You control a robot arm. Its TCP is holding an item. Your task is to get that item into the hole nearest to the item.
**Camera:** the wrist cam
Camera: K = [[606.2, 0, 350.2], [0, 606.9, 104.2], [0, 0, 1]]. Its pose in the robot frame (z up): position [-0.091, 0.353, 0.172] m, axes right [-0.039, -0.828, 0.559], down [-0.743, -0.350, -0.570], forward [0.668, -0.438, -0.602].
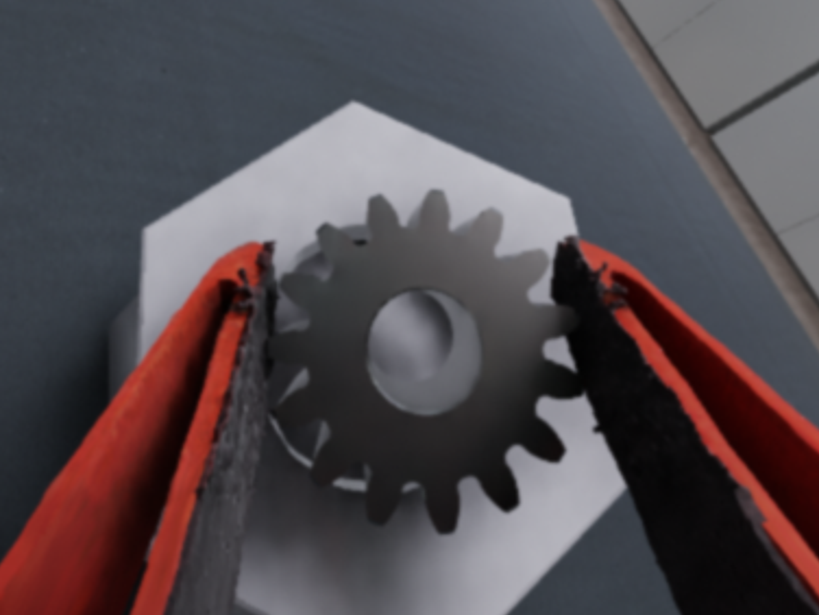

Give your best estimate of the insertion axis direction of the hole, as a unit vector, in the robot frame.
[0.29, -0.46, -0.84]
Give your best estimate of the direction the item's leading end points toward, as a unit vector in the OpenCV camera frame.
[0.01, 0.28, 0.96]
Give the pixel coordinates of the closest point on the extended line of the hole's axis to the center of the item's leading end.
[386, 343]
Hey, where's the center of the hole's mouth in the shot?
[380, 346]
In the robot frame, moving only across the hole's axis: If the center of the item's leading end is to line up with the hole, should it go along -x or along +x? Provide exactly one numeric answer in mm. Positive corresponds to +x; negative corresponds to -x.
-1.5
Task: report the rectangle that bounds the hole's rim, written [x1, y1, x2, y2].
[253, 223, 503, 493]
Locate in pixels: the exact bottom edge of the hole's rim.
[383, 494]
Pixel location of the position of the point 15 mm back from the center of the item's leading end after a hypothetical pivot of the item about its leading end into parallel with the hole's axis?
[427, 325]
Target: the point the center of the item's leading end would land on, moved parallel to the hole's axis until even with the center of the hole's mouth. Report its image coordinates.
[402, 337]
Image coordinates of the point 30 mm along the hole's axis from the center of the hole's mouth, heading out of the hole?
[412, 331]
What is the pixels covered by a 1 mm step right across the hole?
5.5
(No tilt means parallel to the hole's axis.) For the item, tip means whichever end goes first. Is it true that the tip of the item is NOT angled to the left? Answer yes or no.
yes
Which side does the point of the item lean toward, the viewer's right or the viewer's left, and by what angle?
The viewer's right, 6°
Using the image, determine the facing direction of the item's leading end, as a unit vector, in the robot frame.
[0.43, -0.53, -0.73]
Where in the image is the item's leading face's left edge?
[285, 332]
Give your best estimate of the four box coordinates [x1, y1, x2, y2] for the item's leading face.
[287, 210, 531, 471]
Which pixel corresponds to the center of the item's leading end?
[408, 334]
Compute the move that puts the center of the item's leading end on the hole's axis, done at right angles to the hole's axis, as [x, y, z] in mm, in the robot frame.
[-1.5, 3.3, -2.3]
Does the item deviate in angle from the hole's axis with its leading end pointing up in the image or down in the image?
Up
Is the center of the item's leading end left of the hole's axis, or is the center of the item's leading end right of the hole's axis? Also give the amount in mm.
4.0 mm right
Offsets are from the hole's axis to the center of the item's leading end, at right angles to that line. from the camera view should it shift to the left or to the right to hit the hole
to the left
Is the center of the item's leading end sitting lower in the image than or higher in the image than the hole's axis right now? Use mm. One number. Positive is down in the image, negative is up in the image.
-1.6
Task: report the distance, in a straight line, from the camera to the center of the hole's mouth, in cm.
11.7 cm
